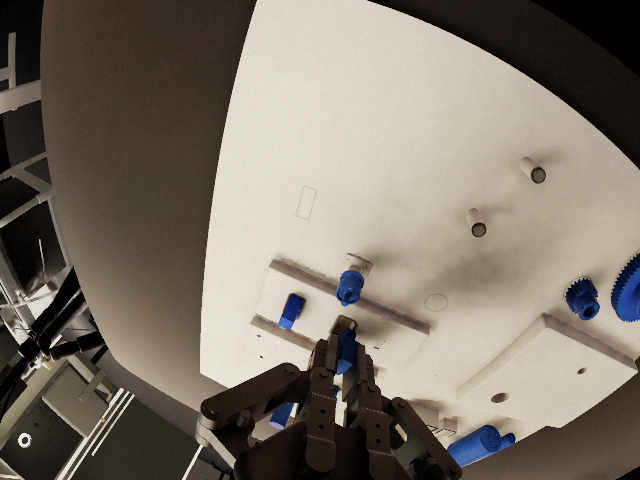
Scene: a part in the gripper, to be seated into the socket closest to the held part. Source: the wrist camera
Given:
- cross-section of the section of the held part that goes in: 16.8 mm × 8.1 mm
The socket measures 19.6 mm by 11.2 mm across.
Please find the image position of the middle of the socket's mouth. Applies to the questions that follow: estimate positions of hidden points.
[343, 328]
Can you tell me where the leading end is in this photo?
[346, 335]
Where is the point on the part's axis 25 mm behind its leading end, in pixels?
[339, 366]
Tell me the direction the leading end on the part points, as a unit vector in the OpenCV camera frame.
[0.21, -0.61, 0.76]
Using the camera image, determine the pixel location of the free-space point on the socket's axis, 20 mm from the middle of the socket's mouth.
[337, 350]
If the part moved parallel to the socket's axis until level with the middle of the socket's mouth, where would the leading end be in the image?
[347, 331]
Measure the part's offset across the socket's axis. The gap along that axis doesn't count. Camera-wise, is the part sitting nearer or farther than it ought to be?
farther
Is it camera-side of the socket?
No.
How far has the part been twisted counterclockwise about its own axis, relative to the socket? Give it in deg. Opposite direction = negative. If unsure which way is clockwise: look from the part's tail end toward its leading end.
-14
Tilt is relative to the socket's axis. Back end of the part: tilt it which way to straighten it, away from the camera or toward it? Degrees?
Toward the camera, 6°
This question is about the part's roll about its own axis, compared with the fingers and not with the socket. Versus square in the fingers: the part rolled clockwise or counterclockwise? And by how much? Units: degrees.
clockwise, 14 degrees
